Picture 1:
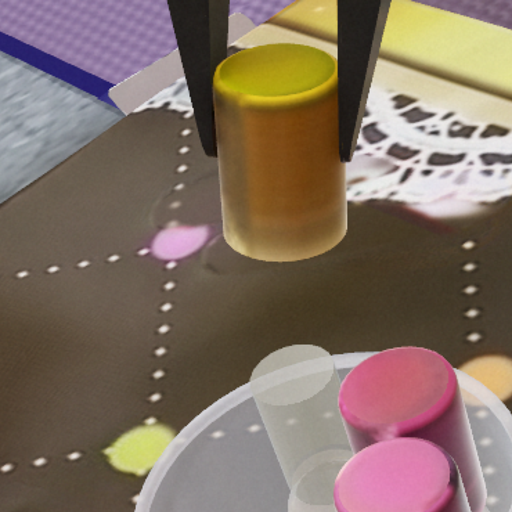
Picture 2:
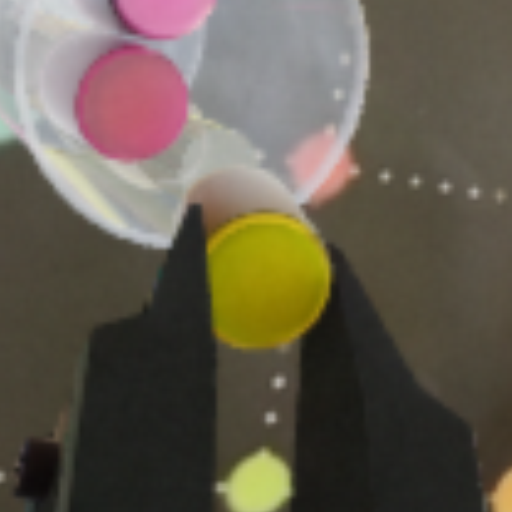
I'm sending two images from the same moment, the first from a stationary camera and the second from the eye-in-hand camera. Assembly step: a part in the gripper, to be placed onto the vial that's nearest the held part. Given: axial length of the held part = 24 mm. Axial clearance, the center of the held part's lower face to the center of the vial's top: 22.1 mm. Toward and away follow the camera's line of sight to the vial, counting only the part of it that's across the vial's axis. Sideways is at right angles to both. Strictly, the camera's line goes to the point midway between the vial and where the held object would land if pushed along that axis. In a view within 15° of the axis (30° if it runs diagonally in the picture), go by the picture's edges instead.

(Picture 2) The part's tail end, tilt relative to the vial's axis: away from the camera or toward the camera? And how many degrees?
10.0° toward

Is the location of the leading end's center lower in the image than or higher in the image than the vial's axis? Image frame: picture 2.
Lower

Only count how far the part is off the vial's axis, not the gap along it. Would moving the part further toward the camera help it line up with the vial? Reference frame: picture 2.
No
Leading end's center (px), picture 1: (285, 228)
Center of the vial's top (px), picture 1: (291, 374)
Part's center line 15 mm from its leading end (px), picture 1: (280, 129)
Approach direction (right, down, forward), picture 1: [0.28, 0.71, 0.65]
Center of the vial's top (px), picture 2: (219, 171)
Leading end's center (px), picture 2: (236, 228)
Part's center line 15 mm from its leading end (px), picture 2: (252, 261)
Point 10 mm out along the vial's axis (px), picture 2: (244, 183)
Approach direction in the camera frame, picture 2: [-0.46, -0.09, 0.88]
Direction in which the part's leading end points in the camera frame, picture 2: [-0.25, -0.14, 0.96]
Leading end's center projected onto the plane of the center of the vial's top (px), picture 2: (182, 197)
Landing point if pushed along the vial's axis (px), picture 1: (325, 346)

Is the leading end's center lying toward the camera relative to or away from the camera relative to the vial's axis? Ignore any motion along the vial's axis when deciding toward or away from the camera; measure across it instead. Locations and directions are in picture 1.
Away

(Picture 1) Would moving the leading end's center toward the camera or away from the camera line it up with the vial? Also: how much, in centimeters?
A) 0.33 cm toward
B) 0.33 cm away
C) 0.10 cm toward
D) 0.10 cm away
A
